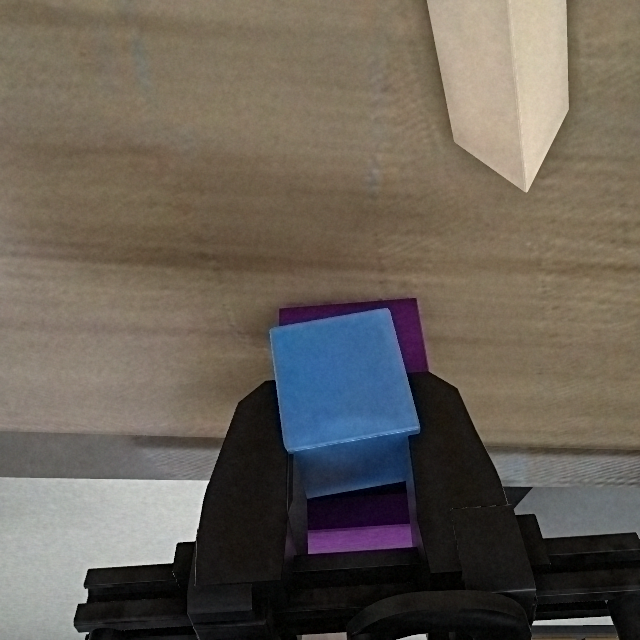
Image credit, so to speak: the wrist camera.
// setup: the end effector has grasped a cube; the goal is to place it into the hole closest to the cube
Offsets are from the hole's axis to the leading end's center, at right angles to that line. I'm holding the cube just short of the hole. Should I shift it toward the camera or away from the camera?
I should shift it away from the camera.

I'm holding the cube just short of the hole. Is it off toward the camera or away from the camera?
It's off toward the camera.

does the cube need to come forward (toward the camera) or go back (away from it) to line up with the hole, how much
back, 3.6 mm

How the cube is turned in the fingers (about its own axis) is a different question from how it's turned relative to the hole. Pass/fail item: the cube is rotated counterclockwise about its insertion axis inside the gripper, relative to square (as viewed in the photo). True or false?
True

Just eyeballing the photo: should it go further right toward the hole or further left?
It should go further right.

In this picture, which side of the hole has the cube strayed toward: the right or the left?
It has strayed toward the left.

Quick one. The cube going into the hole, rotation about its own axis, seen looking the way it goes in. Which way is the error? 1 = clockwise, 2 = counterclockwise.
2

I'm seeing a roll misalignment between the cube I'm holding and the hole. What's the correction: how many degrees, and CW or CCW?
6° CW

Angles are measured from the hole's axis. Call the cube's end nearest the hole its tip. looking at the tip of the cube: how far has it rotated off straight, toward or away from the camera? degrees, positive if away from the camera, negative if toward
+4°

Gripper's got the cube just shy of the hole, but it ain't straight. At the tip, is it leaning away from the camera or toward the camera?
Away
